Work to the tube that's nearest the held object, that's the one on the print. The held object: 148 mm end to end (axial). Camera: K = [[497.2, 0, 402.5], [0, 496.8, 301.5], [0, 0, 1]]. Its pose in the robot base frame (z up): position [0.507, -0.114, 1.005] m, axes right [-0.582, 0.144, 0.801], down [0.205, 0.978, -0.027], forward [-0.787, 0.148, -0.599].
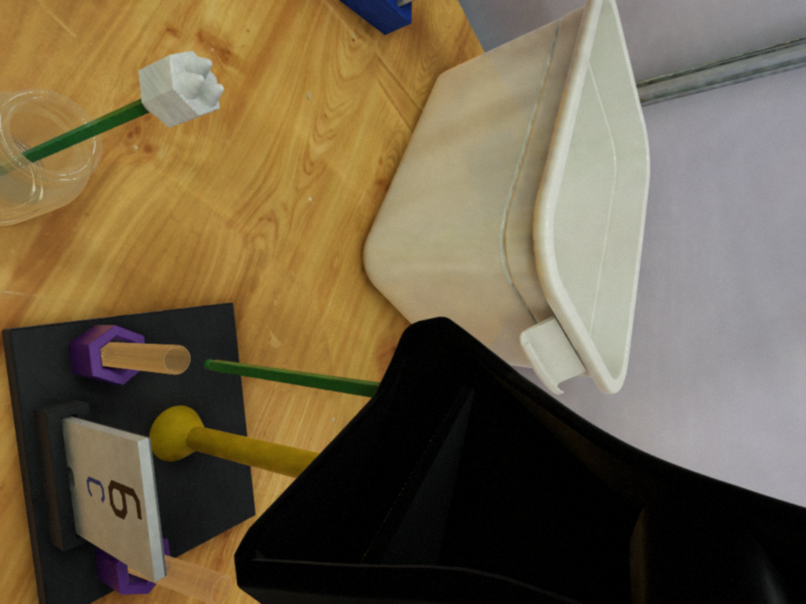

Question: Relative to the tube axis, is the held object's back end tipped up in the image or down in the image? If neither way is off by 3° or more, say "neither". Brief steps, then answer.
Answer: Leading end at (207, 364)
50 mm back along its center line: (276, 374)
If it were straight, that would be at (282, 370)
The difference has a component of 4.7 px down in the image
At about 2.73 px/mm, that's 4.7 / 2.73 = 1.7 mm
Its back end leans asin(1.7 / 50) = 2° that way, so its leading end points up in the image
So: neither
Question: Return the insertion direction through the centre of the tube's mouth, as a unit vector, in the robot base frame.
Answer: [0.00, 0.00, -1.00]
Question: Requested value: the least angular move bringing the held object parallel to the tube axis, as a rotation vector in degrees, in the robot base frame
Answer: [1, -4, 0]
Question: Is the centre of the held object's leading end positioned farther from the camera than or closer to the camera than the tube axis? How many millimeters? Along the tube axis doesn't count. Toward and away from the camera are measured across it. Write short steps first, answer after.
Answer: Leading end at (207, 364), tube at (176, 359)
Gap along the axis ≈ 7.0 mm
Pushed straight in, it lands at (198, 363)
Its miss has a component of 21.5 px farther from the camera
Scale that way ≈ 2.16 px/mm
Offset = 21.5 / 2.16 = 10.0 mm
So: 10.0 mm farther
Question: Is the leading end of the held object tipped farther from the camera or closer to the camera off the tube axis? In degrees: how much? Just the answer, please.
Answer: 3° farther
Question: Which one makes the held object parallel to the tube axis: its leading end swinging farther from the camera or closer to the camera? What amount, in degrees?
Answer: 3° closer
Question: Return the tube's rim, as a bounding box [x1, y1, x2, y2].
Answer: [164, 347, 188, 372]
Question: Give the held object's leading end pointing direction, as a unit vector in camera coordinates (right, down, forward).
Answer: [-0.76, 0.00, 0.65]
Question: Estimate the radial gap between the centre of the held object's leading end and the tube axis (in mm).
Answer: 10.0
